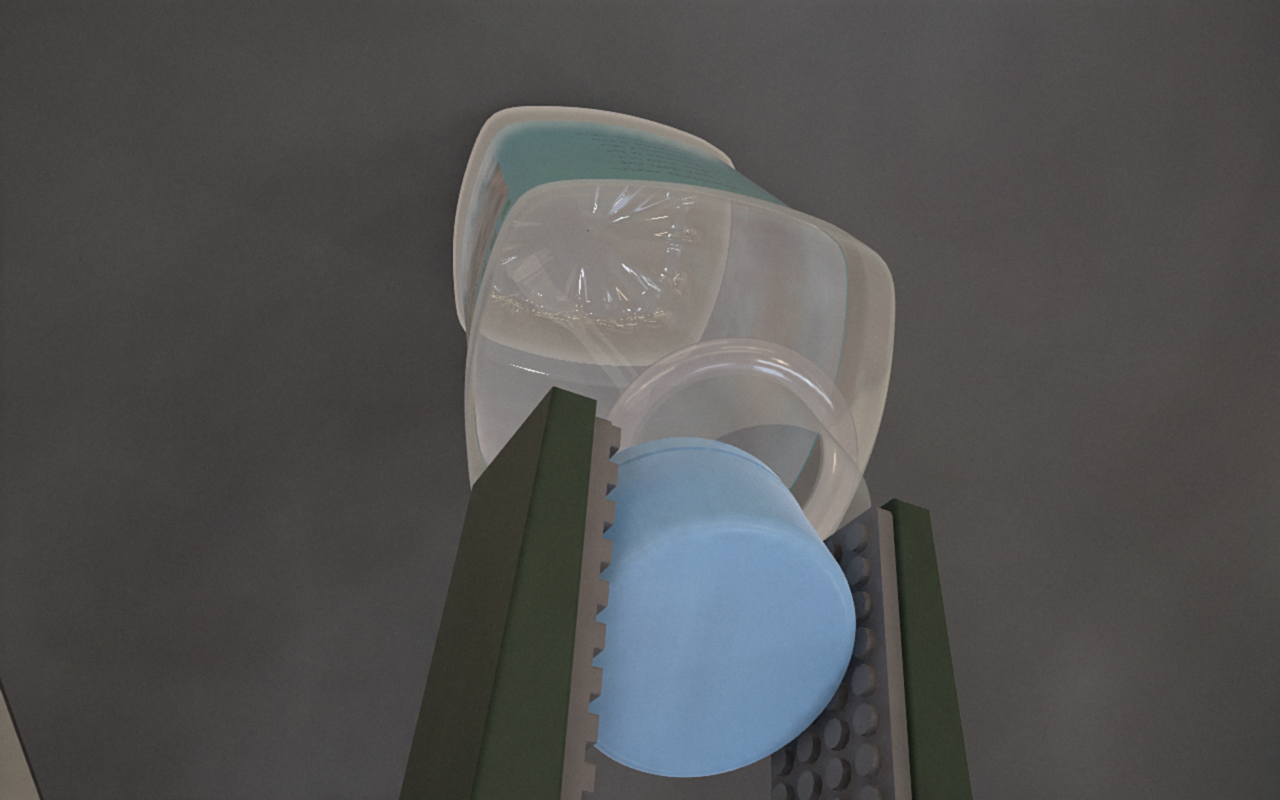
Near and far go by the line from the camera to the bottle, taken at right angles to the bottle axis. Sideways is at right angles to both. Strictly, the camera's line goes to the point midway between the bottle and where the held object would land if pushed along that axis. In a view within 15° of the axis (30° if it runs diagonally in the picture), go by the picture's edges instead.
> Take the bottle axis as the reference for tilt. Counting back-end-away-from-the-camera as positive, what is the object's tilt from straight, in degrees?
4 degrees
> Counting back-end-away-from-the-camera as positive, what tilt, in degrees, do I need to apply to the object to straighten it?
-4 degrees
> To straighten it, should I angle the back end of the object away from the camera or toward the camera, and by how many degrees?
Toward the camera, 4 degrees
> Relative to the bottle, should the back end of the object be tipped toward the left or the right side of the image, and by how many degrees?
Toward the left side, 2 degrees
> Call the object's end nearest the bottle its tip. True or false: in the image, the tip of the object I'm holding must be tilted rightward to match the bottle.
True
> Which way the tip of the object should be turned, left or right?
It should be turned to the right.
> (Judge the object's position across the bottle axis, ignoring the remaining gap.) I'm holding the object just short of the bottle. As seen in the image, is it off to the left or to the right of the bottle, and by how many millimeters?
To the left, 11.2 mm
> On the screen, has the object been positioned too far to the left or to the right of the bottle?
It has been positioned too far to the left.
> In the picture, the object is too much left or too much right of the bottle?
Too much left
